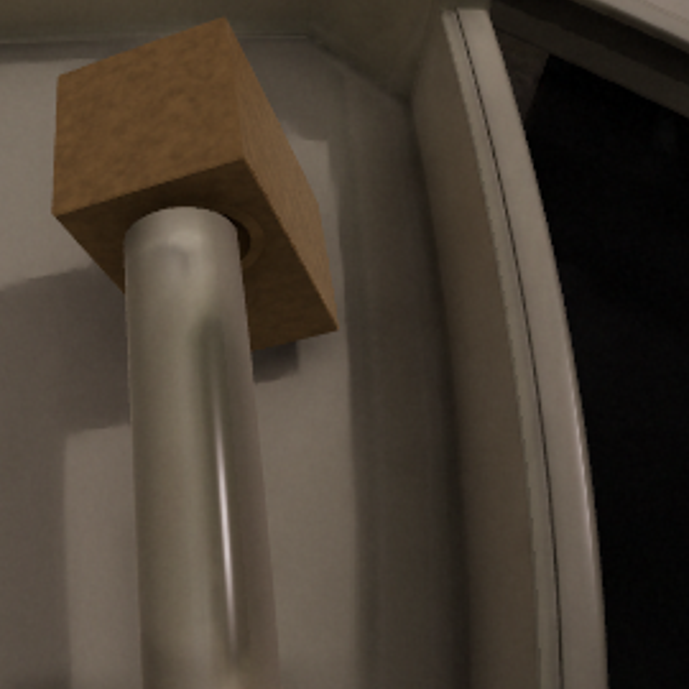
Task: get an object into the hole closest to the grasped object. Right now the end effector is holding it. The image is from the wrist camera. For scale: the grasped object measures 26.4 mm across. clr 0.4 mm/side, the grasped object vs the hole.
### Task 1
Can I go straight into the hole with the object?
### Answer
No. Tilt the object's rear end 2° closer to the camera, pivoting on its leading end. Move the object 0.32 cm right and 0.60 cm farther from the camera. Then slide it straight in.
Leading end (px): [180, 239]
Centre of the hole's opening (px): [194, 245]
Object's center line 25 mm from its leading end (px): [187, 334]
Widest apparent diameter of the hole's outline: 113 px
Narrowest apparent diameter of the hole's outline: 66 px
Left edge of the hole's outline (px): [138, 249]
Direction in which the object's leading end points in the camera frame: [-0.04, -0.85, 0.53]
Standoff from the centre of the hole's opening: 0.22 cm
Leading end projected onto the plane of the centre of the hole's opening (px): [180, 232]
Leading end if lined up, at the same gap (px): [195, 253]
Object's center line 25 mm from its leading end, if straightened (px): [186, 332]
